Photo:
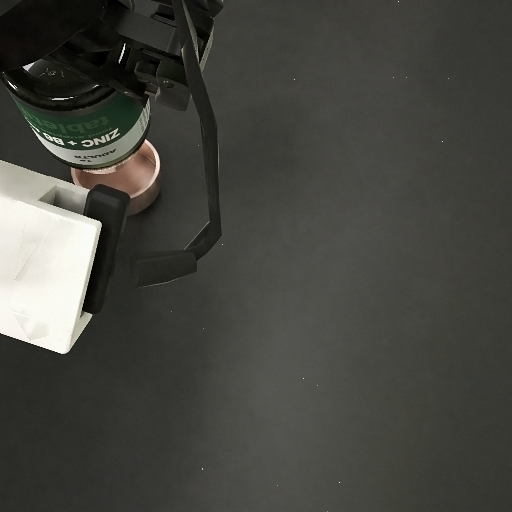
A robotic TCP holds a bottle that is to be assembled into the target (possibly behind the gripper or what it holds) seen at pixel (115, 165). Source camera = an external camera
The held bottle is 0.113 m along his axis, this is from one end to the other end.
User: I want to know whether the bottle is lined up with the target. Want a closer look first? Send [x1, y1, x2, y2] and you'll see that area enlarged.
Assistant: [0, 0, 280, 280]
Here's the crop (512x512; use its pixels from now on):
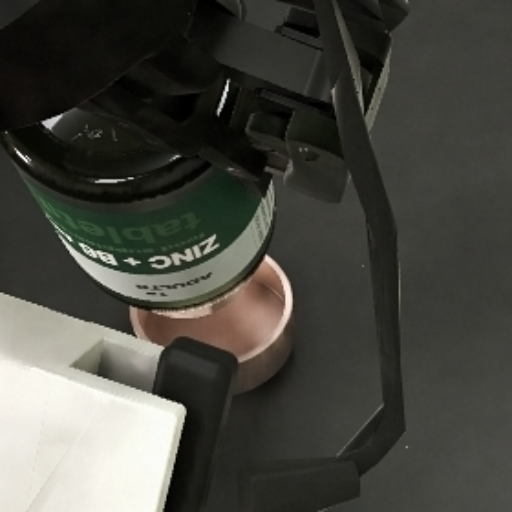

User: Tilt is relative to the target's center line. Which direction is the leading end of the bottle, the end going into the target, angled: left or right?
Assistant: right

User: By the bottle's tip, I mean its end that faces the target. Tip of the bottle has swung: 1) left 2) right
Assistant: 2

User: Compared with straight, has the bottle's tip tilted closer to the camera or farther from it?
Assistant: Farther from the camera.

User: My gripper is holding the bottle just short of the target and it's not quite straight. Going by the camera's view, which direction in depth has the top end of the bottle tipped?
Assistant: Toward the camera

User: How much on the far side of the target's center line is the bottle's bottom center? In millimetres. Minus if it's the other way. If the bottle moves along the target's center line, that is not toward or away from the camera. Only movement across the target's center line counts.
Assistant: 11.8

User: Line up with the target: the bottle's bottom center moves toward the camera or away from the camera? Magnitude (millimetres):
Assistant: toward, 11.8 mm

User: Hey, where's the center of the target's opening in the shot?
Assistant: (211, 302)

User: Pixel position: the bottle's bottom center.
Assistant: (185, 248)

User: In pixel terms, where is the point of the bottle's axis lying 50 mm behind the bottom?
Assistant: (158, 183)

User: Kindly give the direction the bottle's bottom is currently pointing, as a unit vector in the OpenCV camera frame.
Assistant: [-0.06, 0.21, 0.98]

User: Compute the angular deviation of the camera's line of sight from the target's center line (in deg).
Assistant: 37°

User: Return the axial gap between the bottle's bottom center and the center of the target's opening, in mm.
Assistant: 15.0 mm

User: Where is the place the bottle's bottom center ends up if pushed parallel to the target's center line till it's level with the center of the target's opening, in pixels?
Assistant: (191, 277)

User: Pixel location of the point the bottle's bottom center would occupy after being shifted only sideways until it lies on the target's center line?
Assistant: (206, 274)

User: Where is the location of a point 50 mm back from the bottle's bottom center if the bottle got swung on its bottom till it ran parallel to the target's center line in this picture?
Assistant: (162, 139)
